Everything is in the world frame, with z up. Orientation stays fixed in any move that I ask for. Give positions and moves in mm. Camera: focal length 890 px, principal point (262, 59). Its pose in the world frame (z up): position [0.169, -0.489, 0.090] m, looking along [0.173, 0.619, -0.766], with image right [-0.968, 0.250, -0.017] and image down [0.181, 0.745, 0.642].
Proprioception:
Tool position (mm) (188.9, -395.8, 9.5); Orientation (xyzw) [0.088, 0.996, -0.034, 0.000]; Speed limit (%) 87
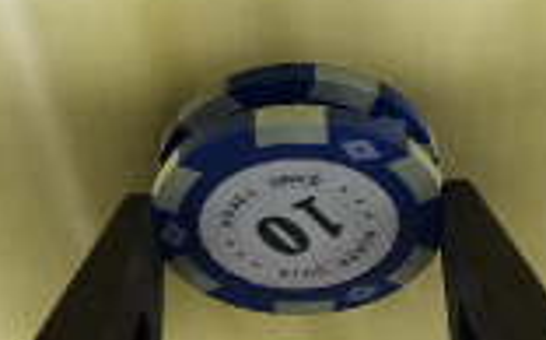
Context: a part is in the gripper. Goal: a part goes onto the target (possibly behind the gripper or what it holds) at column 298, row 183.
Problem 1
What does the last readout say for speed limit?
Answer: 87%

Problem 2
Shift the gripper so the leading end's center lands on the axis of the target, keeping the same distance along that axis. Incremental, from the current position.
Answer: (0.1, 0.7, 0.0)
